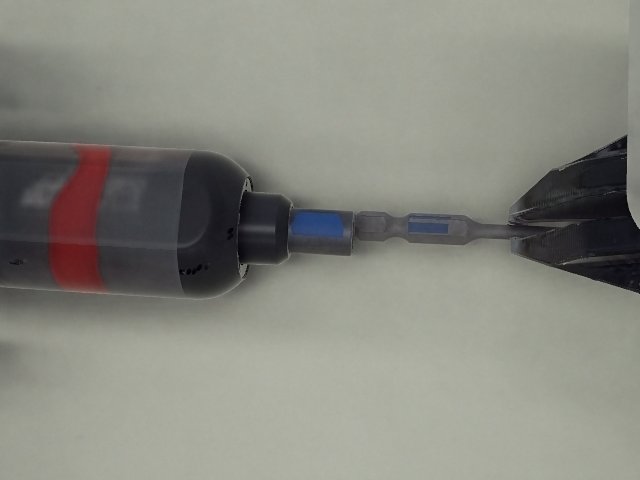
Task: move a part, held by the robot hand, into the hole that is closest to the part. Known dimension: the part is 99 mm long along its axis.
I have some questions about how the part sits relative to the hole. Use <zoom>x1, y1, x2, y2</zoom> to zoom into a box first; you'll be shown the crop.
<zoom>330, 150, 500, 320</zoom>
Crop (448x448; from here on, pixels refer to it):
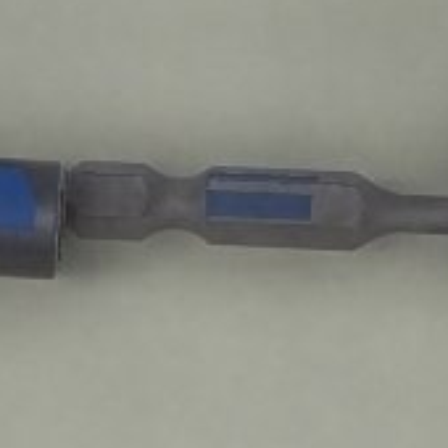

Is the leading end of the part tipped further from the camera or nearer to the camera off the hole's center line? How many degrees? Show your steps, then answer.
If it were straight, the part would be seen about 88° from end-on
It's seen about 85° from end-on
Its back end leans 88 - 85 = 3° nearer to the camera, so its leading end points further from the camera
So: 3 degrees further

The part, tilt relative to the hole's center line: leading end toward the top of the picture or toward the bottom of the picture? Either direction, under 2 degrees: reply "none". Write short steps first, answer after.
Leading end at (68, 198)
30 mm back along its center line: (408, 213)
If it were straight, that would be at (406, 217)
The difference has a component of 4.0 px toward the top of the picture
At about 11.34 px/mm, that's 4.0 / 11.34 = 0.4 mm
Its back end leans asin(0.4 / 30) = 1° that way, so its leading end points toward the bottom of the picture
So: none

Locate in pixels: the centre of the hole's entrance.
(60, 220)

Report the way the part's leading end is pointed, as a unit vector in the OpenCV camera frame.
[-0.99, -0.05, 0.13]

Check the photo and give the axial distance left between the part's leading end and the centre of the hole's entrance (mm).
0.4

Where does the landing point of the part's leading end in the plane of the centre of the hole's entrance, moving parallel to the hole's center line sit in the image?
(64, 198)

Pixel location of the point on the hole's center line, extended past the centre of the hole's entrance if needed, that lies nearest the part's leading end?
(65, 220)
